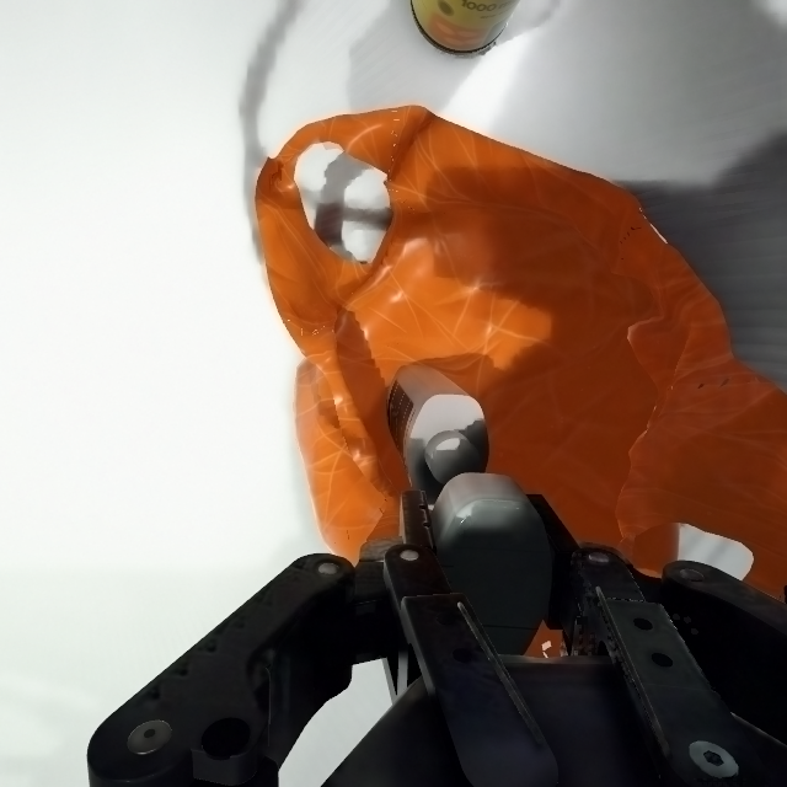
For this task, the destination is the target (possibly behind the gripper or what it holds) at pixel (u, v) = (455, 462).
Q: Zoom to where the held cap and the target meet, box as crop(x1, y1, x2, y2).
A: crop(320, 400, 650, 730)
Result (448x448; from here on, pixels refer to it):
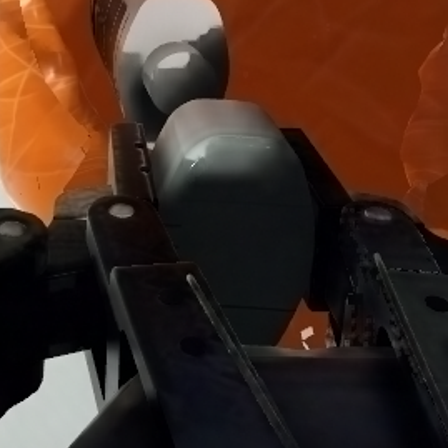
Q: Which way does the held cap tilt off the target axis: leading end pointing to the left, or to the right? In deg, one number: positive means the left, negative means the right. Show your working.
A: Leading end at (212, 201)
20 mm back along its center line: (232, 253)
If it were straight, that would be at (240, 250)
The difference has a component of 8.0 px to the left
At about 5.35 px/mm, that's 8.0 / 5.35 = 1.5 mm
Its rear end leans asin(1.5 / 20) = 4° that way, so its leading end points to the right
=> -4
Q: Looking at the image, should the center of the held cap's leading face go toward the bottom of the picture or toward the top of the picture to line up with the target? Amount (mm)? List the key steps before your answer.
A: Leading end at (212, 201), target at (183, 85)
Gap along the axis ≈ 41.8 mm
Pushed straight on, it lands at (172, 131)
Its miss has a component of 45.5 px toward the bottom of the picture
Scale that way ≈ 3.64 px/mm
Offset = 45.5 / 3.64 = 12.5 mm
=> Up, 12.5 mm
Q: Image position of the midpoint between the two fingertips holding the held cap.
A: (201, 165)
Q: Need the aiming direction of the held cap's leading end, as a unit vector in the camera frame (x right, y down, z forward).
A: [-0.03, -0.20, 0.98]
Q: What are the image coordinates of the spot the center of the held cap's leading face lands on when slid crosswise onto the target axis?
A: (226, 144)
